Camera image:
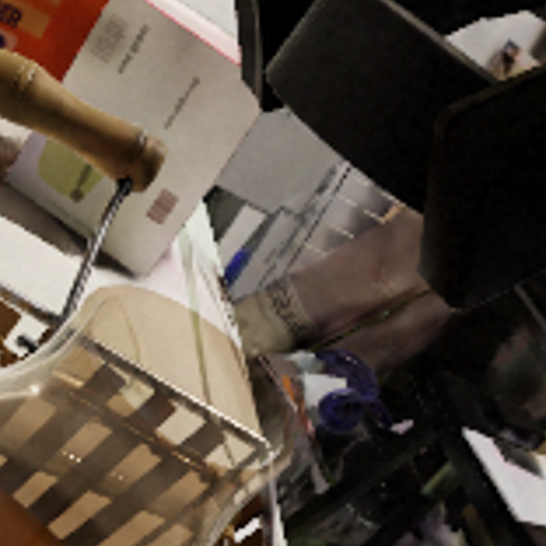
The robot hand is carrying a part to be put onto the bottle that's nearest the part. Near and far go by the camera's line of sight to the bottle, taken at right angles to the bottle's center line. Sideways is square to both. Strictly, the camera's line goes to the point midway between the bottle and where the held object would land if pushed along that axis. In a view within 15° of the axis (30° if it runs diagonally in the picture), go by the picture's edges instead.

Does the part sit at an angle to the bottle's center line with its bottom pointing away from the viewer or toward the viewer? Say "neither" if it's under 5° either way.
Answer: neither
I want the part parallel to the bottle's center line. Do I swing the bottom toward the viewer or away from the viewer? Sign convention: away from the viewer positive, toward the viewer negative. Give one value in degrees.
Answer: -1
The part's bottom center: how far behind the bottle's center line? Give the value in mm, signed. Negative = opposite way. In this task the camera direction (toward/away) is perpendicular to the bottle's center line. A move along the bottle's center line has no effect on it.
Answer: 20.2
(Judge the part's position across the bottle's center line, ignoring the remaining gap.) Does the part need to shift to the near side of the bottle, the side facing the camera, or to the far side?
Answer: near
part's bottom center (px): (374,149)
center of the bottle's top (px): (191,377)
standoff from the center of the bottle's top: 25.1 mm
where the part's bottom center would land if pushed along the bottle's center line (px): (242,314)
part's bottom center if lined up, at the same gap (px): (354,181)
